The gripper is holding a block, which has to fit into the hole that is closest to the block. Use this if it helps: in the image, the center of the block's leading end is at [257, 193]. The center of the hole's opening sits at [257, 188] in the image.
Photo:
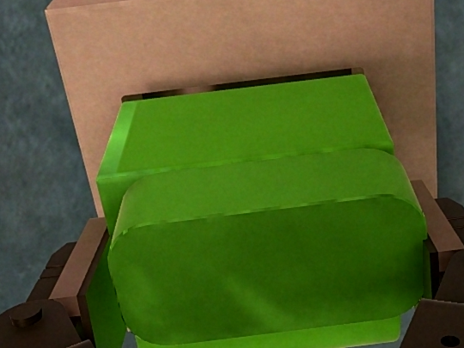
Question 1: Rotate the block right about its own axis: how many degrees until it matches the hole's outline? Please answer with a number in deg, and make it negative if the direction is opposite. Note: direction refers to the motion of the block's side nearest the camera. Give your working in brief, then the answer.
Across its leading end, its midline runs from [144, 207] to [371, 180]
Matched to the hole, that would run from [144, 207] to [371, 179]
So it's rolled about 0°
Final answer: 0
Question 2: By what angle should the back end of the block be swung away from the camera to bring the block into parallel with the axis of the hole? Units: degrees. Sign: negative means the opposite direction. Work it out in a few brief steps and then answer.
Leading end at [257, 193]
50 mm back along its center line: [264, 327]
If it were straight, that would be at [264, 326]
The difference has a component of 0.8 px farther from the camera
At about 3.81 px/mm, that's 0.8 / 3.81 = 0.2 mm
Its back end leans asin(0.2 / 50) = 0° that way
Final answer: 0
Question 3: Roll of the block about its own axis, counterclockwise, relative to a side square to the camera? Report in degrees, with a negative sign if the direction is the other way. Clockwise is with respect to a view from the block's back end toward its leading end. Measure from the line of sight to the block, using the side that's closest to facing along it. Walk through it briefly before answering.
Across its leading end, its midline runs from [144, 207] to [371, 180]
Square to the camera, that would run from [142, 200] to [371, 187]
So it's rolled about 4° counterclockwise
Final answer: 4
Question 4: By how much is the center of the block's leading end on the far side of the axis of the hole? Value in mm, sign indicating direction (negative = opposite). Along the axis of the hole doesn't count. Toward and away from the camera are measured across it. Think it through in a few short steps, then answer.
Leading end at [257, 193], hole at [257, 188]
Gap along the axis ≈ 9.3 mm
Pushed straight in, it lands at [257, 175]
Its miss has a component of 12.3 px closer to the camera
Scale that way ≈ 3.07 px/mm
Offset = 12.3 / 3.07 = 4.0 mm
Final answer: -4.0
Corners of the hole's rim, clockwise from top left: [120, 95], [363, 66], [376, 268], [164, 294]
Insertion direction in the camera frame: [-0.06, -0.42, 0.91]
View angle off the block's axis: 33°
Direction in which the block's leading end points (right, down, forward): [-0.06, -0.42, 0.90]
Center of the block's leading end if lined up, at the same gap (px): [258, 206]
